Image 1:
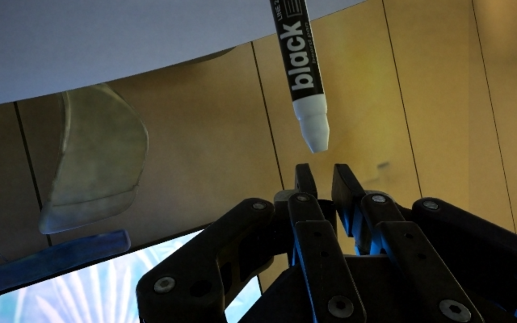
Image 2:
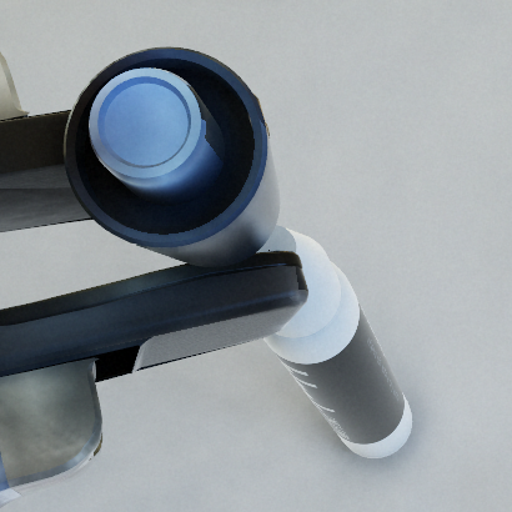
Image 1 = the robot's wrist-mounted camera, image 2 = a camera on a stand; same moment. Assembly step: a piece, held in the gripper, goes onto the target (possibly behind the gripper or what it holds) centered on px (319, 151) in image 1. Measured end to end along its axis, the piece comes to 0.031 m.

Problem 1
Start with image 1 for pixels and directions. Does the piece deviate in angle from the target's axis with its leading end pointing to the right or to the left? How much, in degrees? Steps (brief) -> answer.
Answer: Leading end at (321, 202)
10 mm back along its center line: (320, 220)
If it were straight, that would be at (325, 220)
The difference has a component of 4.6 px to the left
At about 1.9 px/mm, that's 4.6 / 1.9 = 2.4 mm
Its tail end leans asin(2.4 / 10) = 14° that way, so its leading end points to the right
Answer: right, 14 deg
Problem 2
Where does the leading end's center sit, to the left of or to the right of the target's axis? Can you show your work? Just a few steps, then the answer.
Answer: Leading end at (321, 202), target at (319, 151)
Gap along the axis ≈ 26.4 mm
Pushed straight on, it lands at (310, 153)
Its miss has a component of 9.5 px to the left
Scale that way ≈ 1.92 px/mm
Offset = 9.5 / 1.92 = 4.9 mm
Answer: left
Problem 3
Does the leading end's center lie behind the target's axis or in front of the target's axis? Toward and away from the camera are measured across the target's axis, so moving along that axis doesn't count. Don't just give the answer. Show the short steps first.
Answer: Image 1: leading end at (321, 202), target at (319, 151)
Image 2: leading end at (215, 203), target at (268, 250)
Let g be the gap along the axis, d the offset away from image 1's camera, and s the offset to the right in image 1
s ≈ -4.9 mm
In image 1 it looks 26.4 mm out along the axis: 1.0 g - 0.05 d = 26.4
In image 2 it looks -2.5 mm across the axis (right is positive): 0.99 d + 0.13 s = -2.5
Solving: g = 26.3 mm, d = -1.9 mm
Answer: in front
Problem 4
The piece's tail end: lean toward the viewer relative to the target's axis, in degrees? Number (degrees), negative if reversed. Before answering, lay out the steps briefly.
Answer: Leading end at (321, 202)
10 mm back along its center line: (320, 220)
If it were straight, that would be at (325, 220)
The difference has a component of 0.0 px away from the viewer
At about 0.51 px/mm, that's 0.0 / 0.51 = 0.0 mm
Its tail end leans asin(0.0 / 10) = 0° that way
Answer: 0
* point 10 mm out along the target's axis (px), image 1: (323, 169)
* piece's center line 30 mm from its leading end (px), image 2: (146, 124)
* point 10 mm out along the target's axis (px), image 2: (250, 221)
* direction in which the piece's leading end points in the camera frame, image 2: [0.01, 0.07, 1.00]
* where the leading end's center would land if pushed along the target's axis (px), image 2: (269, 284)
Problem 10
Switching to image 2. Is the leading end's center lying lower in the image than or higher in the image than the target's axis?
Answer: lower
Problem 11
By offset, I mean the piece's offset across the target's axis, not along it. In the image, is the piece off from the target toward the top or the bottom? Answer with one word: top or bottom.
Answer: bottom
